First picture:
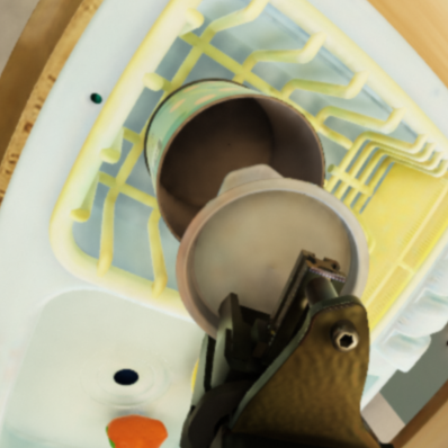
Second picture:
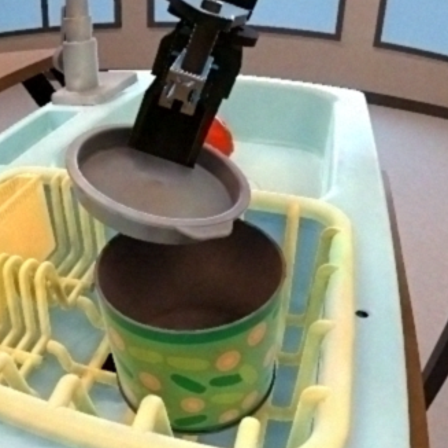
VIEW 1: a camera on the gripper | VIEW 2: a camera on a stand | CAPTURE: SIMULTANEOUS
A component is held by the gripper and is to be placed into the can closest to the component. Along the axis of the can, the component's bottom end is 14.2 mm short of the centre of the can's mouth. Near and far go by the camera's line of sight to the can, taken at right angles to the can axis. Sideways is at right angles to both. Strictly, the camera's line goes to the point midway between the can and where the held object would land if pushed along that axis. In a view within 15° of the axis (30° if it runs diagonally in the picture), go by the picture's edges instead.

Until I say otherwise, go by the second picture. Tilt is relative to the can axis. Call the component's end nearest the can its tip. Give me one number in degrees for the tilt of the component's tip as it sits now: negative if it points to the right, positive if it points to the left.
+17°
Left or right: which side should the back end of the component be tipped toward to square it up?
Left
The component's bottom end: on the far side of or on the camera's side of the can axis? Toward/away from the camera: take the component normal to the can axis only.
Far side
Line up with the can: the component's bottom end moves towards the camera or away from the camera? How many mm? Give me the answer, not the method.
Towards, 24.2 mm
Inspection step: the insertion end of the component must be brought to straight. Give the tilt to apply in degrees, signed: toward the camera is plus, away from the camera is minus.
4°
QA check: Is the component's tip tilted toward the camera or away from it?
The tip is tilted 4° away from the camera.
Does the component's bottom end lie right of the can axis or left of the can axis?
Left
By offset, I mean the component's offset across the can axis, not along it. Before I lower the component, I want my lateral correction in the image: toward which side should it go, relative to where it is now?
The right.
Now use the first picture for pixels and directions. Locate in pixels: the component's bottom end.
(271, 263)
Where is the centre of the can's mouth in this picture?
(245, 183)
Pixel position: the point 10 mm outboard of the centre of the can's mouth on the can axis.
(255, 193)
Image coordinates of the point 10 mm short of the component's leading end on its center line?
(274, 276)
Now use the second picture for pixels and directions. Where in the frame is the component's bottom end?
(154, 190)
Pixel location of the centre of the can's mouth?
(189, 262)
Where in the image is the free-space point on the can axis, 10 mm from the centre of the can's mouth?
(188, 236)
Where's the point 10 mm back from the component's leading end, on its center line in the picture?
(160, 166)
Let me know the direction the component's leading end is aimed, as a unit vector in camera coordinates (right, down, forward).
[-0.37, 0.72, 0.58]
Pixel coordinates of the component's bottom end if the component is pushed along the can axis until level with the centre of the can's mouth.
(156, 224)
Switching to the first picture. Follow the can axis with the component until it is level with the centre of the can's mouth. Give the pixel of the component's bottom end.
(258, 245)
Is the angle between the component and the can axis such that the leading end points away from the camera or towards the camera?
Away
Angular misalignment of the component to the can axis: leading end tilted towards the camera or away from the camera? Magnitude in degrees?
Away, 15°
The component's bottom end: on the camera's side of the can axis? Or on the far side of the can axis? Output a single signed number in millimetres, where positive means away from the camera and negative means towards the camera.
24.2
